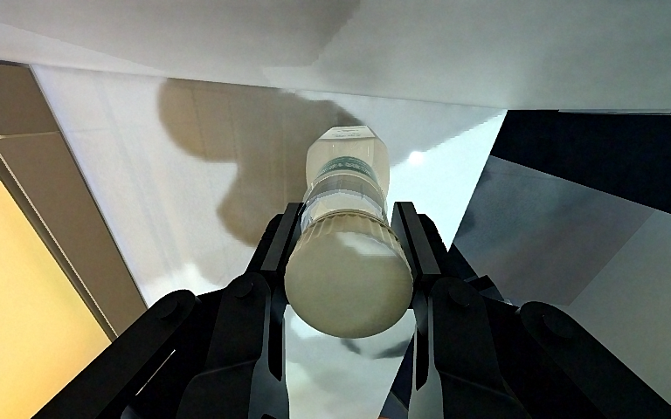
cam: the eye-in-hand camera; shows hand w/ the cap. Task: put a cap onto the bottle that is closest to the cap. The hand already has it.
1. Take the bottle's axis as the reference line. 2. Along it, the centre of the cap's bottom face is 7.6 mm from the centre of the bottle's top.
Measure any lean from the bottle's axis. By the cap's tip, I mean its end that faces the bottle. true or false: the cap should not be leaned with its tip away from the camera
true
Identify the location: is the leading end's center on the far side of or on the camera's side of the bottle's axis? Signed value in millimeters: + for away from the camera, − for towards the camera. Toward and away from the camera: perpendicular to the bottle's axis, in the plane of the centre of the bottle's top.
7
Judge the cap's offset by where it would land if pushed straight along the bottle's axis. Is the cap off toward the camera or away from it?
away
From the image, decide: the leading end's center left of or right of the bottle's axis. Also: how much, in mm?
Right, 3 mm
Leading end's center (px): [348, 258]
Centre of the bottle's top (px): [342, 232]
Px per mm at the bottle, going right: 2.4
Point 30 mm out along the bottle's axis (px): [336, 290]
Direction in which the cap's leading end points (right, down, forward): [0.09, -0.30, 0.95]
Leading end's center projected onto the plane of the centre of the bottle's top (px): [349, 246]
